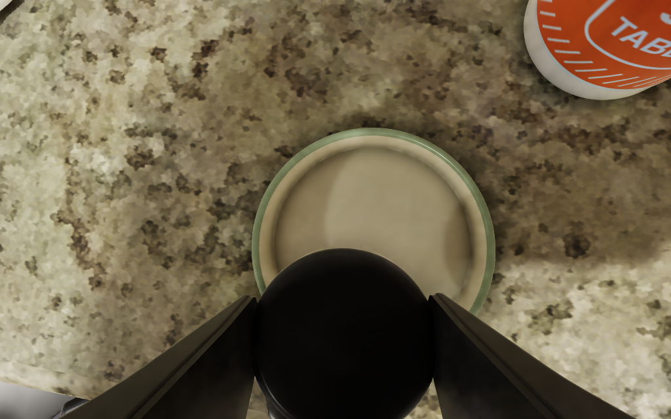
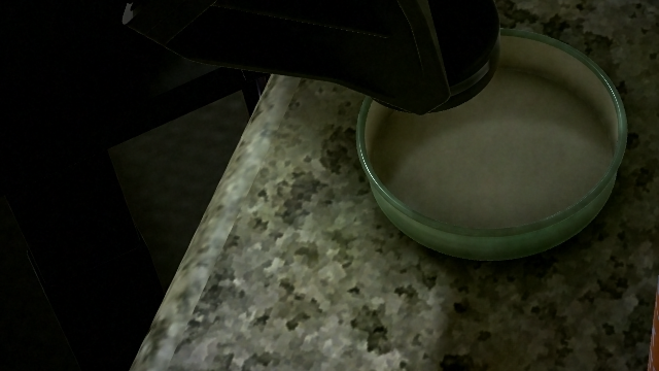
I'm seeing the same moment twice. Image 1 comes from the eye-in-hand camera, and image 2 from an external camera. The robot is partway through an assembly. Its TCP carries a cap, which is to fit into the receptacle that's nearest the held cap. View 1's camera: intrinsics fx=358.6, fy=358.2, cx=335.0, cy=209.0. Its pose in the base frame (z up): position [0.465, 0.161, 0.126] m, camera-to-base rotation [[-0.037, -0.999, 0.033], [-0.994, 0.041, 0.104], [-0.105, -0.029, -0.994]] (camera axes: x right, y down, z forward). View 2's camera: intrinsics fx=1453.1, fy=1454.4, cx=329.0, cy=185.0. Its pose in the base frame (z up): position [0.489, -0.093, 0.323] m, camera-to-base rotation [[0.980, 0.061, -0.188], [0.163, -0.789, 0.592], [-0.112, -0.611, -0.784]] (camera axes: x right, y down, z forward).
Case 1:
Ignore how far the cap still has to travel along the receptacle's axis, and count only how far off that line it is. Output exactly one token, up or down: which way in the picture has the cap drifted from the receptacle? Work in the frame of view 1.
down
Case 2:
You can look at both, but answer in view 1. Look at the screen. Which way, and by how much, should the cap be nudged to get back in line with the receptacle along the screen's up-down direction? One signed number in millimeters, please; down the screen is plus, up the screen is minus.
-17.8 mm
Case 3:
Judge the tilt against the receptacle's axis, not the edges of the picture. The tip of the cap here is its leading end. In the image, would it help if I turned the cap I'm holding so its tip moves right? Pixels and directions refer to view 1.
Yes
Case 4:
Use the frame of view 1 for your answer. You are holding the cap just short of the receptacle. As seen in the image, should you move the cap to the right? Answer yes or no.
Yes
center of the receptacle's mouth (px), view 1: (369, 248)
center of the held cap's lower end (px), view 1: (343, 326)
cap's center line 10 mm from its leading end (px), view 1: (343, 339)
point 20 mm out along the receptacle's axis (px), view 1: (368, 254)
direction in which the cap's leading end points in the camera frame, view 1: [0.04, 0.03, 1.00]
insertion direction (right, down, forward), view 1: [0.11, 0.03, 0.99]
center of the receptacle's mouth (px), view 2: (490, 124)
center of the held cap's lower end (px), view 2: (424, 54)
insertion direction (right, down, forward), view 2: [0.11, 0.61, 0.78]
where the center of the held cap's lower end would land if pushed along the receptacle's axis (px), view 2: (429, 102)
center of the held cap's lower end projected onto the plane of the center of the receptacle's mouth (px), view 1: (349, 307)
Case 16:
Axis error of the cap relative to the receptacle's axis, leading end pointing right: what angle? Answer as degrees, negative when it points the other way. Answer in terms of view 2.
+1
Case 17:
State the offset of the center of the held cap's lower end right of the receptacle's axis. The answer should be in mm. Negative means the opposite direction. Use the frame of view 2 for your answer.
-16.3
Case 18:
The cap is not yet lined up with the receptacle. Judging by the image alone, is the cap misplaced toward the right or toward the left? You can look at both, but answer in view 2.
Toward the left
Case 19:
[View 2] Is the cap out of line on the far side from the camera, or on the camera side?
On the far side from the camera, 9.4 mm.
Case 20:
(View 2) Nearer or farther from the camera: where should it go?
nearer
